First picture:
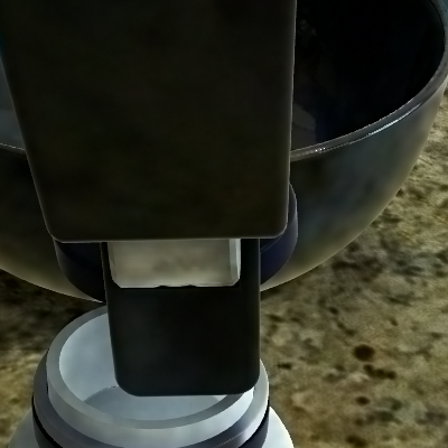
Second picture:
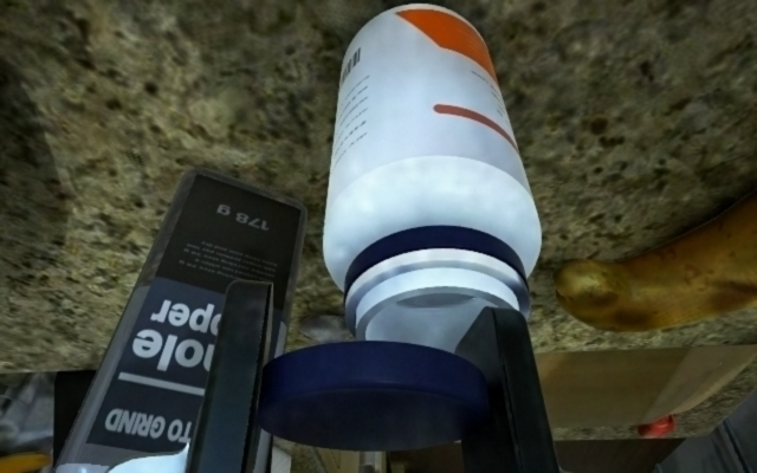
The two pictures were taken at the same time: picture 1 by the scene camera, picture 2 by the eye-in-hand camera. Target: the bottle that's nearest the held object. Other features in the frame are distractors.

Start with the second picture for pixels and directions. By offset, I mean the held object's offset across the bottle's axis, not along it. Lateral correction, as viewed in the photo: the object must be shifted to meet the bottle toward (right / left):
Right
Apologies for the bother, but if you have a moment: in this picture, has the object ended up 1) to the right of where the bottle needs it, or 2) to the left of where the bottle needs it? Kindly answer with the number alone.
2
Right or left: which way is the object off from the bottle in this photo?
It's off to the left.
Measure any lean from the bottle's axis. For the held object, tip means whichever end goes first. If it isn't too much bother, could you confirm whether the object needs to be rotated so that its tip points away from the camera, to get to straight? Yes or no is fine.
Yes
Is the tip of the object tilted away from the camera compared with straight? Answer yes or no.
no
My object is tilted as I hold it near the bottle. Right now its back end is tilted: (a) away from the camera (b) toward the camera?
a
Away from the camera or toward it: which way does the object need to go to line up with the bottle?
away
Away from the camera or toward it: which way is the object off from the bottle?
toward
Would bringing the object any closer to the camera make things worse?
Yes
